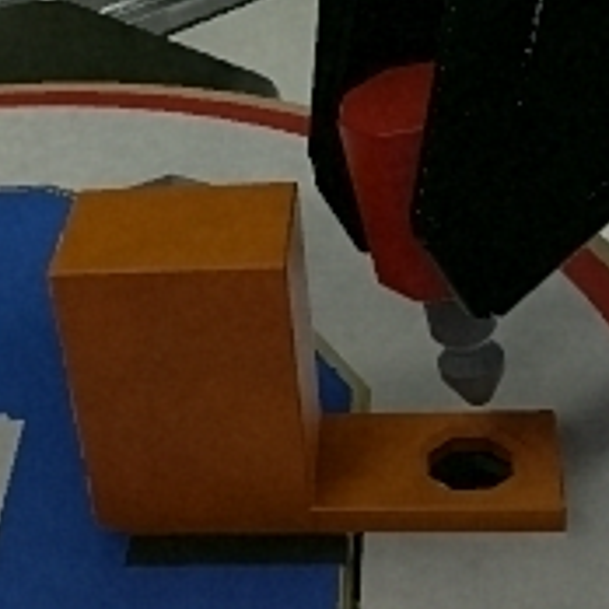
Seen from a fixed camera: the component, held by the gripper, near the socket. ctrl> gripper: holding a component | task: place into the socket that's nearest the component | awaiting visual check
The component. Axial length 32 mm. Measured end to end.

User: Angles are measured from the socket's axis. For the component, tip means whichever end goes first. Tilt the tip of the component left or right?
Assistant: Left

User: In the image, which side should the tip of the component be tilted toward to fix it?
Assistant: Left

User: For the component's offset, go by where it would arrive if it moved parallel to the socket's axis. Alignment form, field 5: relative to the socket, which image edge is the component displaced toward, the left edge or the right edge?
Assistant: Right edge

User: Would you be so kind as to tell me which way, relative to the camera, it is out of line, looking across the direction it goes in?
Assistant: Away from the camera

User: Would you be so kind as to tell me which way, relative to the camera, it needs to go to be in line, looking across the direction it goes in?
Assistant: Toward the camera
